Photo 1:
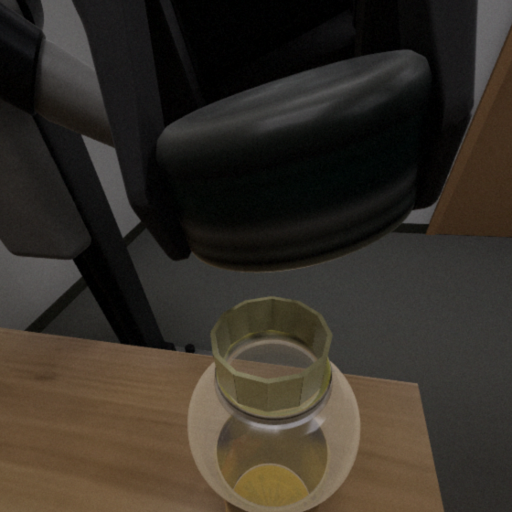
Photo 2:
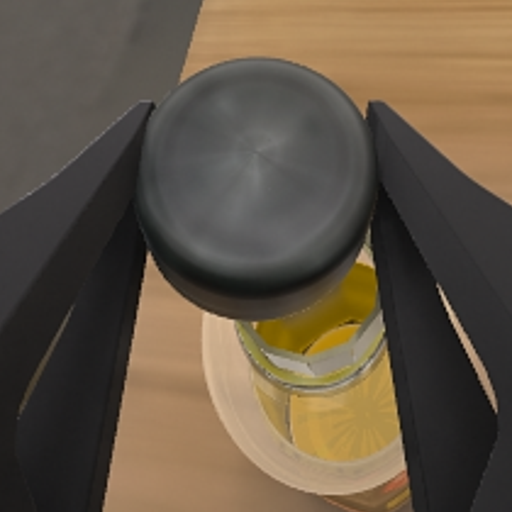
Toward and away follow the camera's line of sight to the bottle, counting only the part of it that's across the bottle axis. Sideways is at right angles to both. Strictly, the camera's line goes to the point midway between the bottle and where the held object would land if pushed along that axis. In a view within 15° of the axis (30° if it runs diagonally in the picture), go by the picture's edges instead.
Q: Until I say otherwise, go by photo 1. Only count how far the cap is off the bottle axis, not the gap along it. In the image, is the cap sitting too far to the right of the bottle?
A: Yes
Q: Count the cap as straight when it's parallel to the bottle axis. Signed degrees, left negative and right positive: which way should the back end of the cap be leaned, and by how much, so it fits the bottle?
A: +10°
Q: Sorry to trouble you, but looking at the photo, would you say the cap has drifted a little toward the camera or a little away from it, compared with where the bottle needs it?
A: toward
